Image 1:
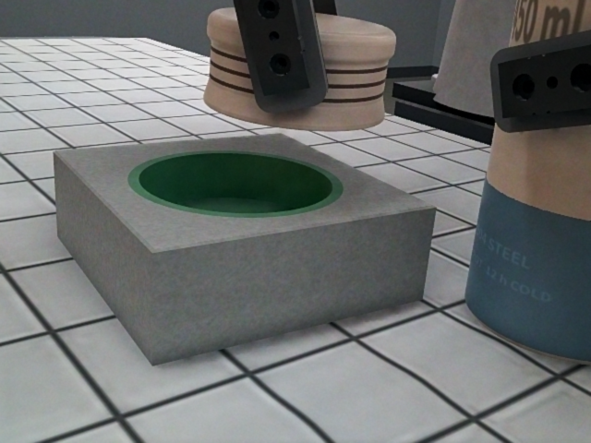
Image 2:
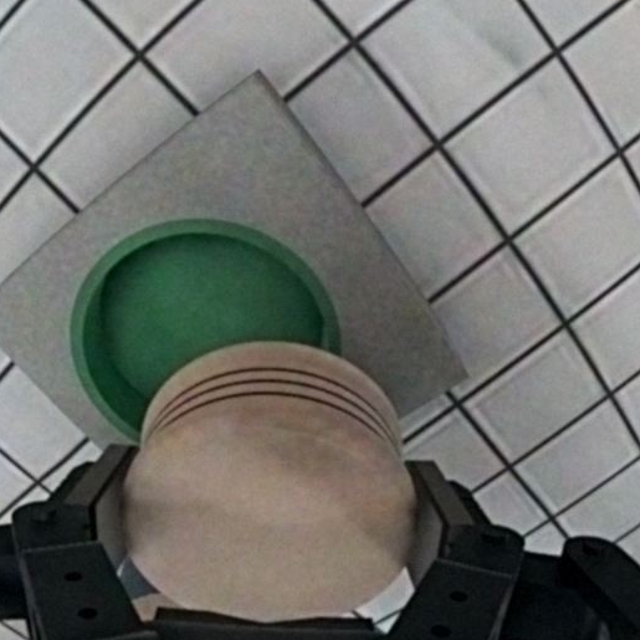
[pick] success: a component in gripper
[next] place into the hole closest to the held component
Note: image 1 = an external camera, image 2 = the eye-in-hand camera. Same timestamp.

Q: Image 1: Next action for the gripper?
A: Move the component 18.6 mm left and 16.7 mm to the near side. Then slide it straight in.
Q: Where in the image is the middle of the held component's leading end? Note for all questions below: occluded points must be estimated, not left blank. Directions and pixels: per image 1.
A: (294, 107)
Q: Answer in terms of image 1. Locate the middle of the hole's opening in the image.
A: (237, 179)
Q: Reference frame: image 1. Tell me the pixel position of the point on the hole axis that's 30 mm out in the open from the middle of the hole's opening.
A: (240, 93)
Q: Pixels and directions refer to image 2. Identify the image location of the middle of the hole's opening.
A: (202, 352)
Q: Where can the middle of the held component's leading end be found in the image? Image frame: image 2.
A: (271, 455)
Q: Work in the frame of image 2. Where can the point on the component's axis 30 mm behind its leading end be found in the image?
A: (267, 542)
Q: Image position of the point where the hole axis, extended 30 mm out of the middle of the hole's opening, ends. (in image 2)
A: (188, 413)
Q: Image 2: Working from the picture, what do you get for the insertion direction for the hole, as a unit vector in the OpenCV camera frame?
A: [0.00, -0.46, 0.89]
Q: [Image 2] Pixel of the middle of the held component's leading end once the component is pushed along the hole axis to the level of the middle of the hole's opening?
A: (273, 405)
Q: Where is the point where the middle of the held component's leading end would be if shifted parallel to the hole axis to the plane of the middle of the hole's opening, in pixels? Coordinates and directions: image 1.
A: (289, 168)
